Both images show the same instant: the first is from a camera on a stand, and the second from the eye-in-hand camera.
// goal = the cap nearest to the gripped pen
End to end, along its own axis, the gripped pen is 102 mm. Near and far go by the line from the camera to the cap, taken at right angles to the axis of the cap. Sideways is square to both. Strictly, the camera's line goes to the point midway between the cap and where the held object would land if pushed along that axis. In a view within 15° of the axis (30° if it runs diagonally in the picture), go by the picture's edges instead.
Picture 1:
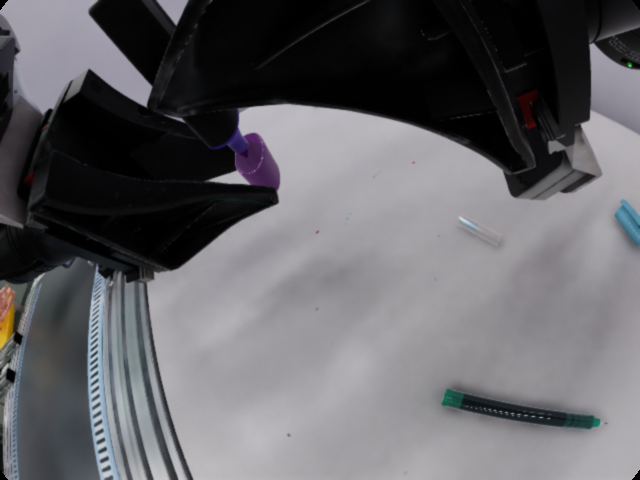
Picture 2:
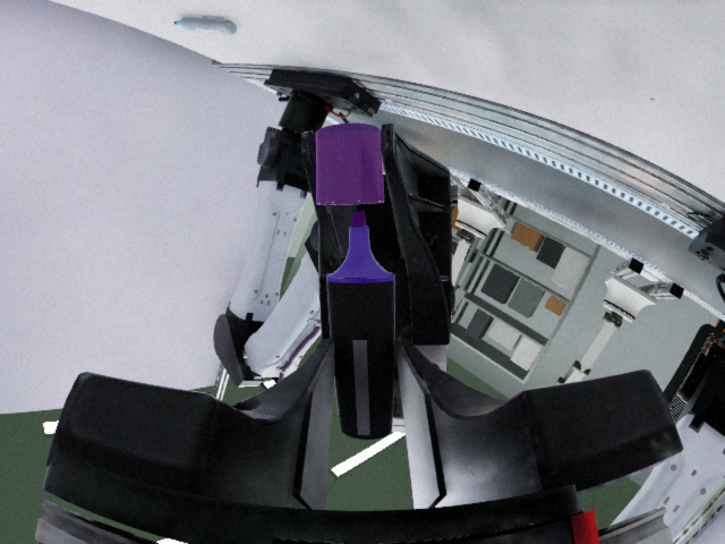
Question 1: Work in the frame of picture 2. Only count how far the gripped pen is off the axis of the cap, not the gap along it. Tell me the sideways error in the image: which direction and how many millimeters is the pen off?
Right, 3 mm
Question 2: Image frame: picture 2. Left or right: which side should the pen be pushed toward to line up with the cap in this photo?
left
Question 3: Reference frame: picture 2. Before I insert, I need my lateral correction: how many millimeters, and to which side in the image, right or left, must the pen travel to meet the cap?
3 mm, left
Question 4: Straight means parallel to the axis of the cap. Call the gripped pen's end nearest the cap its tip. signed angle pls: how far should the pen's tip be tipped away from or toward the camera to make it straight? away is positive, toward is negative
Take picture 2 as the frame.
+2°
